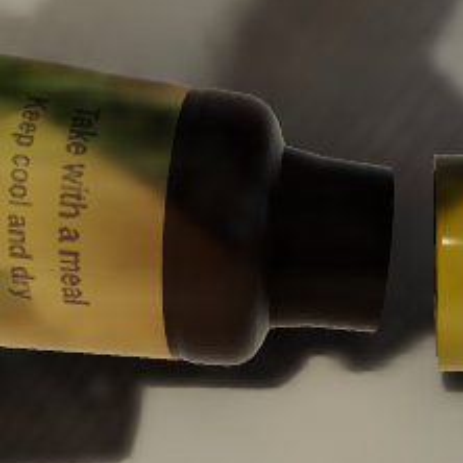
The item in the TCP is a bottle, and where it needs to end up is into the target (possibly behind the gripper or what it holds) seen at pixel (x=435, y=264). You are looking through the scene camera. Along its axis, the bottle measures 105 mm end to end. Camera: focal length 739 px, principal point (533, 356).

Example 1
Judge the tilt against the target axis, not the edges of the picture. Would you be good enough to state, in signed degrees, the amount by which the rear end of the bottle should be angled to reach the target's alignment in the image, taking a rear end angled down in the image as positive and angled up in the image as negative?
+7°
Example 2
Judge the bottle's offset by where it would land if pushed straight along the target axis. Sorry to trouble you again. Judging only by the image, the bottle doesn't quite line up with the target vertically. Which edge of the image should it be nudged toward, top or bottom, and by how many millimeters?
Bottom, 2.6 mm
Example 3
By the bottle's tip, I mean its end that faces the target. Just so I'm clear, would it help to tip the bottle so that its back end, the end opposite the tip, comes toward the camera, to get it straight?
No
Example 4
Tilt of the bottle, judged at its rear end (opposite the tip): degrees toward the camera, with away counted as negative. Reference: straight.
9°
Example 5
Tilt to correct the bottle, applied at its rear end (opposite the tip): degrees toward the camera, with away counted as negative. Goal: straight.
-9°
